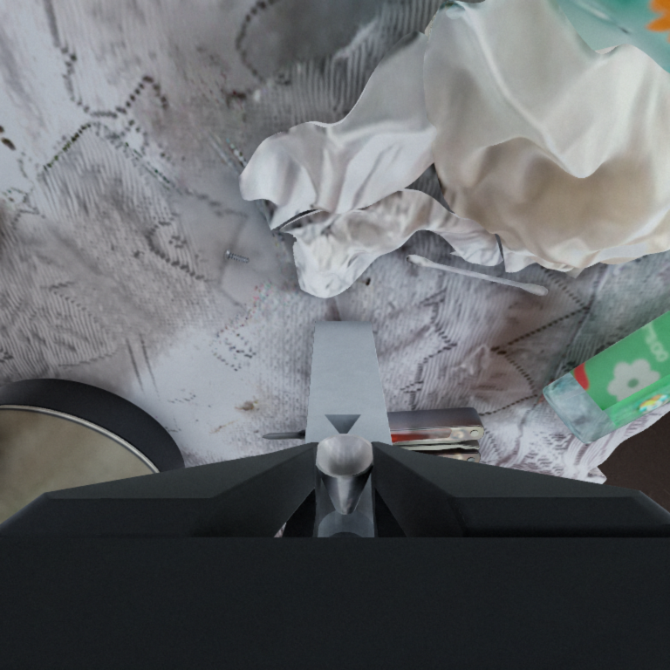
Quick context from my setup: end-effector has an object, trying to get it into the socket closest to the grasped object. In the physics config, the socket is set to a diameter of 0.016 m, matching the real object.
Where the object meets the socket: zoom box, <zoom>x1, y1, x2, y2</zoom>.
<zoom>230, 390, 430, 590</zoom>
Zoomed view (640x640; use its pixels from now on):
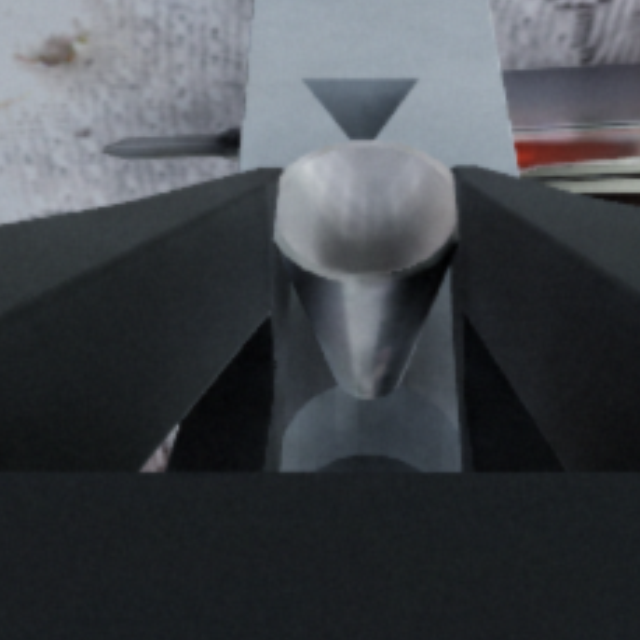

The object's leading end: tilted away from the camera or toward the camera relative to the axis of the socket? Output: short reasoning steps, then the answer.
If it were straight, the object would be seen about 35° from end-on
It's seen about 40° from end-on
Its rear end leans 40 - 35 = 5° away from the camera, so its leading end points toward the camera
Answer: toward

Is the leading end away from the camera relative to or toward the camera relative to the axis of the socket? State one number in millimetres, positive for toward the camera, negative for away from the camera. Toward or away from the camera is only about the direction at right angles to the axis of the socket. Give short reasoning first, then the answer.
Leading end at (368, 373), socket at (372, 466)
Gap along the axis ≈ 4.6 mm
Pushed straight in, it lands at (367, 406)
Its miss has a component of 60.1 px away from the camera
Scale that way ≈ 11.04 px/mm
Offset = 60.1 / 11.04 = 5.4 mm
Answer: -5.4
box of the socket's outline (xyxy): [276, 380, 469, 566]
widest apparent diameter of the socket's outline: 194 px
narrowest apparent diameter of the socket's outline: 185 px
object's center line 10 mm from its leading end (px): (368, 287)
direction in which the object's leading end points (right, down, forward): [0.01, 0.91, 0.43]
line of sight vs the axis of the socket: 31 degrees
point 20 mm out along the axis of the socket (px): (377, 311)
